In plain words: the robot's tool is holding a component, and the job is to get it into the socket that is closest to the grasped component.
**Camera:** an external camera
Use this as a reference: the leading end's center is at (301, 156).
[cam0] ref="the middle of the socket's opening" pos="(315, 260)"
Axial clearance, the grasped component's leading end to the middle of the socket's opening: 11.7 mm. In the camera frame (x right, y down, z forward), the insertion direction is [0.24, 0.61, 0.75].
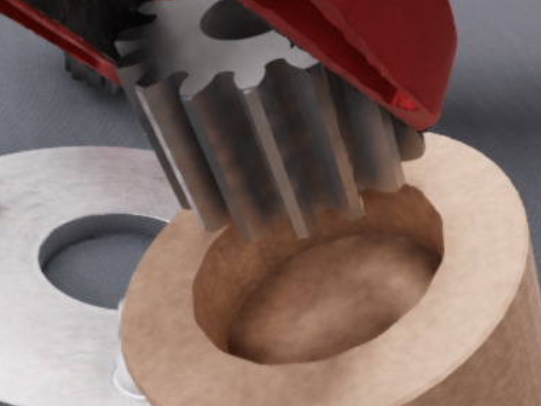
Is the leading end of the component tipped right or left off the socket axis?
left

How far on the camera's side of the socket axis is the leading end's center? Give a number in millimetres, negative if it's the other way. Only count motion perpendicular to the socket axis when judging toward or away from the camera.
-12

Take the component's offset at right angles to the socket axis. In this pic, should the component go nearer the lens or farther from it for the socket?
Nearer

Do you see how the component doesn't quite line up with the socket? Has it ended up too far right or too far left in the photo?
It's ended up too far right.

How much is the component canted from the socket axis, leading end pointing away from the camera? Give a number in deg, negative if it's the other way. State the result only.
-1

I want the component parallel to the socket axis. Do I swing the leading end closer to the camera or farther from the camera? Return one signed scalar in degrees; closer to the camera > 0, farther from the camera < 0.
-1
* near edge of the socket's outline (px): (352, 349)
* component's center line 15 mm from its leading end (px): (274, 76)
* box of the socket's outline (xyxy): [193, 173, 443, 365]
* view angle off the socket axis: 50 degrees
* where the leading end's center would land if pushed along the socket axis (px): (323, 209)
